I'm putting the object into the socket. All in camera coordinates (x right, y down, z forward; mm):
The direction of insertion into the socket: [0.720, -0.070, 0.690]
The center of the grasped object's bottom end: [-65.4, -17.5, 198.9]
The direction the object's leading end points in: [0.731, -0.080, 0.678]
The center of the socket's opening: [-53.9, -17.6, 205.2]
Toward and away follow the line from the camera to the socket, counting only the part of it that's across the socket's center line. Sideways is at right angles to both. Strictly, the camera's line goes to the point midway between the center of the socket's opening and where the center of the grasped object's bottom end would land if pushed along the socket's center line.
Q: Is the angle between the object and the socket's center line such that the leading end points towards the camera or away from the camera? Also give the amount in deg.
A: 1° towards
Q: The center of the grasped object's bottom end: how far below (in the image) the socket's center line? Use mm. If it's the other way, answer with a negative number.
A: -0.6
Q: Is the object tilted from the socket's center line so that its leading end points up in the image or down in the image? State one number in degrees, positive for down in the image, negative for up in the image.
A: -1
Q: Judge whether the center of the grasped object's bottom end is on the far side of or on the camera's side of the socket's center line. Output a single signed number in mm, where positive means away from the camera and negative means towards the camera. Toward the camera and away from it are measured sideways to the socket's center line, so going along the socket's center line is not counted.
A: +3.5
